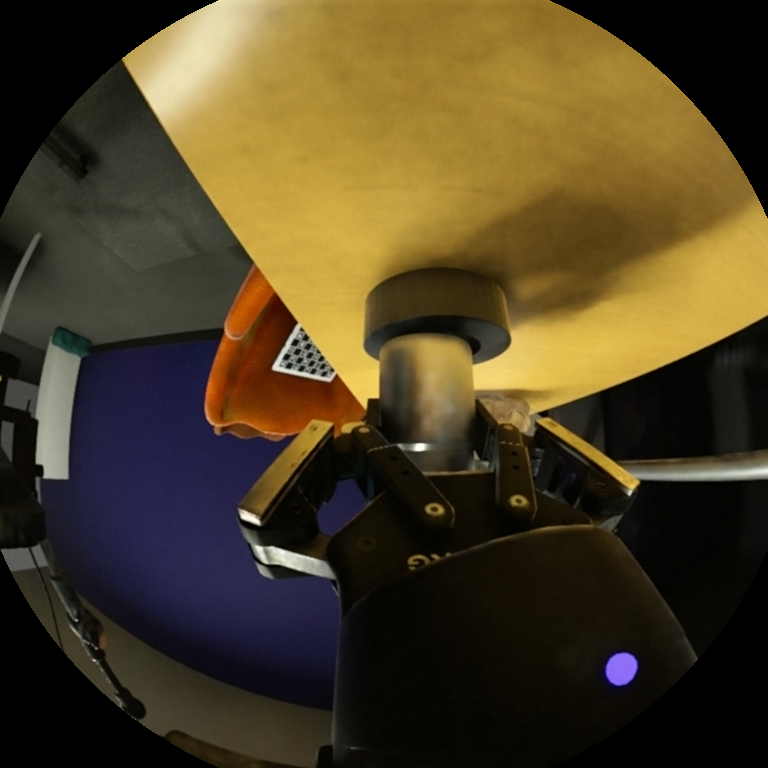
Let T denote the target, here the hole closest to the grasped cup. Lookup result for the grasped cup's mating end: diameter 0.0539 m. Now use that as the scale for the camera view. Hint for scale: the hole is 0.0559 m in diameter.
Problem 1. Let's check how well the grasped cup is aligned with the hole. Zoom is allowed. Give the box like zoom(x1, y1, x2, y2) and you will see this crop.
zoom(290, 270, 520, 500)
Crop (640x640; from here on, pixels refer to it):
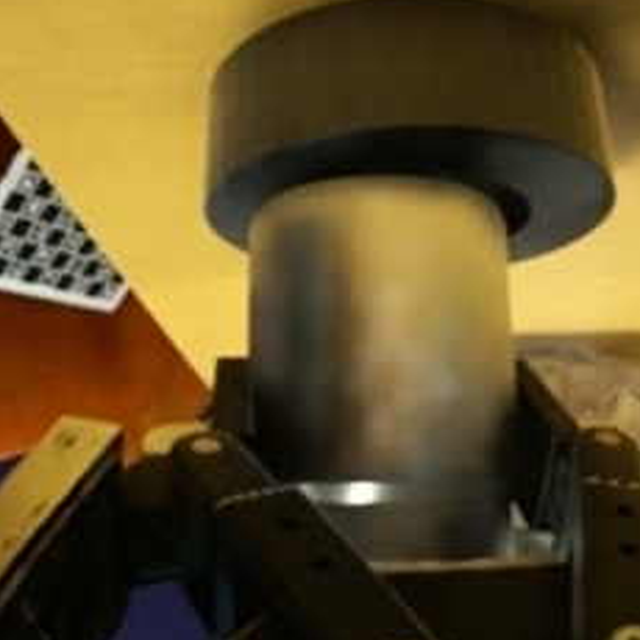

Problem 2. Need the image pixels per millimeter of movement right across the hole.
4.3

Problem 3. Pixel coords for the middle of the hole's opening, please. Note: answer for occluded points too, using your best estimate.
(410, 221)

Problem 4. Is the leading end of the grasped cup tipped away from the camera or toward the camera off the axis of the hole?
Toward

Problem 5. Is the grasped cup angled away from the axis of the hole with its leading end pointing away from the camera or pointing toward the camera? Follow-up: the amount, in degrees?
Toward, 5.0°

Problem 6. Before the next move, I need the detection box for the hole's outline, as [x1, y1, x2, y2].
[288, 172, 532, 257]

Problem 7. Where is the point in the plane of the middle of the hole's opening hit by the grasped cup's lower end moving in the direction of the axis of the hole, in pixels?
(376, 197)

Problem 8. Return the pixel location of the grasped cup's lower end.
(376, 208)

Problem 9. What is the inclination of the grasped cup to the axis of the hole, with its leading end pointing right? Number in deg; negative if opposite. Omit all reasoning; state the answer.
0.0

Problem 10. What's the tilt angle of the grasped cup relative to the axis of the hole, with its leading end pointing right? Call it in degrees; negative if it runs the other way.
0.0

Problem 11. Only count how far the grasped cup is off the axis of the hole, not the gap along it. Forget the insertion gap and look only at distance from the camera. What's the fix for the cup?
Move it away from the camera.

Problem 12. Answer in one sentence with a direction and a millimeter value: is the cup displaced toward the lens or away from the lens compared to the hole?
It is displaced 15.6 mm toward the lens.

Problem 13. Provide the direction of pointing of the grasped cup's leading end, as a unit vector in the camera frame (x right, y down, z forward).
[0.00, -0.99, 0.14]

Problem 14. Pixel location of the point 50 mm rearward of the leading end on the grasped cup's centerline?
(381, 449)

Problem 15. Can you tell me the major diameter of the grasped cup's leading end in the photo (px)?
232 px

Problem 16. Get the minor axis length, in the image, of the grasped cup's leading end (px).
65 px
